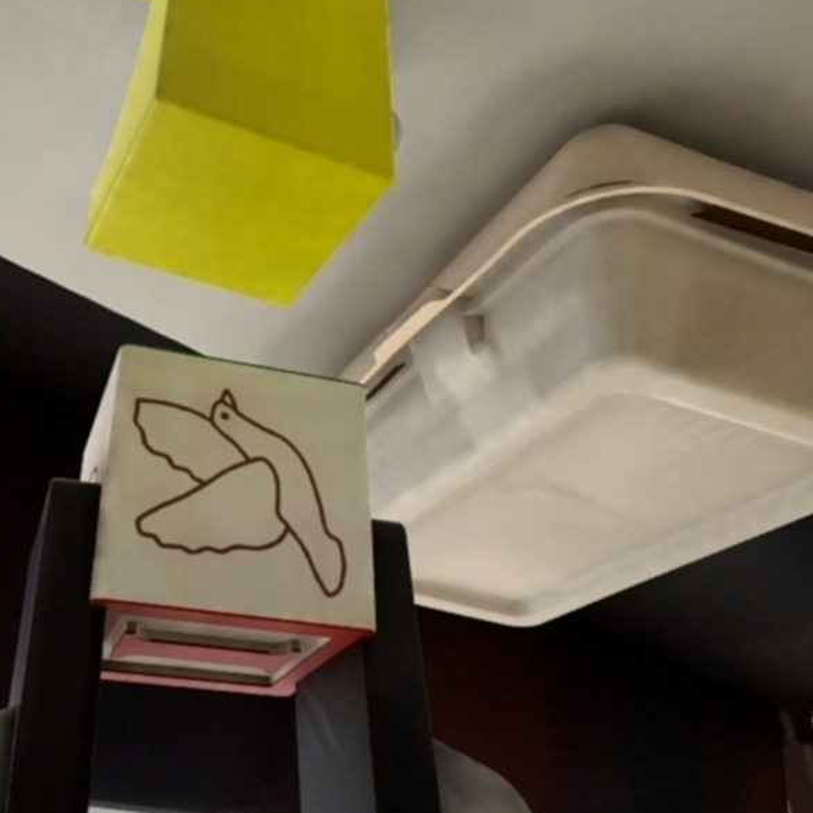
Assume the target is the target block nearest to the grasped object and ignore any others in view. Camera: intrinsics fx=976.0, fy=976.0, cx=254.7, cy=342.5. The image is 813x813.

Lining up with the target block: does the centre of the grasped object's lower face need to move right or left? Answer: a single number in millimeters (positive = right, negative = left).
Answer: 0.2

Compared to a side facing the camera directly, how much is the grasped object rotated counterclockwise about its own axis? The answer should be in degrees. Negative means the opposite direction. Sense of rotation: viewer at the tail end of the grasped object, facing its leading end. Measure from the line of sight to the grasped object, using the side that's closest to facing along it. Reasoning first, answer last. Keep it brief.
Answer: Across its leading end, its midline runs from (100, 401) to (325, 438)
Square to the camera, that would run from (99, 414) to (331, 426)
So it's rolled about 13° clockwise
=> -13

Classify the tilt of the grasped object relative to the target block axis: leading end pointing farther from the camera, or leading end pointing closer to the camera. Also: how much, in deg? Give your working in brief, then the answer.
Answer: Leading end at (216, 420)
20 mm back along its center line: (208, 570)
If it were straight, that would be at (206, 571)
The difference has a component of 0.9 px closer to the camera
At about 2.8 px/mm, that's 0.9 / 2.8 = 0.3 mm
Its tail end leans asin(0.3 / 20) = 1° that way, so its leading end points farther from the camera
=> 1 degree farther

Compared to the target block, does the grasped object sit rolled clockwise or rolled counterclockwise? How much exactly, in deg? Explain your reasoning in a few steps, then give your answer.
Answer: Across its leading end, its midline runs from (100, 401) to (325, 438)
Matched to the target block, that would run from (104, 394) to (319, 444)
So it's rolled about 7° counterclockwise
=> 7 degrees counterclockwise

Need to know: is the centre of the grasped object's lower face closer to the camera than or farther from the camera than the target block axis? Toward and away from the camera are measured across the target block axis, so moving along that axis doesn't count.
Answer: farther

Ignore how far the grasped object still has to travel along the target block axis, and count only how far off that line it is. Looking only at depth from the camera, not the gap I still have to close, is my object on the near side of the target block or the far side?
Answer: It's on the far side.

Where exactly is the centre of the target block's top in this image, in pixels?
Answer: (230, 218)

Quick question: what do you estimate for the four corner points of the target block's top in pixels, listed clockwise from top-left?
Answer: (154, 96), (399, 180), (288, 309), (80, 251)

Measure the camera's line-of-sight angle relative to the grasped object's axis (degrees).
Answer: 62

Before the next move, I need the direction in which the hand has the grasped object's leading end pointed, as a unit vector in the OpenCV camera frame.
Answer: [0.02, -0.84, 0.54]

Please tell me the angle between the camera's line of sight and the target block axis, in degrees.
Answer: 51

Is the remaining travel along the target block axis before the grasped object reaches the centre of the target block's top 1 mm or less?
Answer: no

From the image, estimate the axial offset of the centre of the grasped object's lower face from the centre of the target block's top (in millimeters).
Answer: 17.3

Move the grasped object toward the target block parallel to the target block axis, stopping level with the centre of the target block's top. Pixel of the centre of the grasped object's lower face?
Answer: (223, 309)

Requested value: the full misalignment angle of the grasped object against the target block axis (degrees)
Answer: 1

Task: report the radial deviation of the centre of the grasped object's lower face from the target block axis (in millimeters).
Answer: 19.8
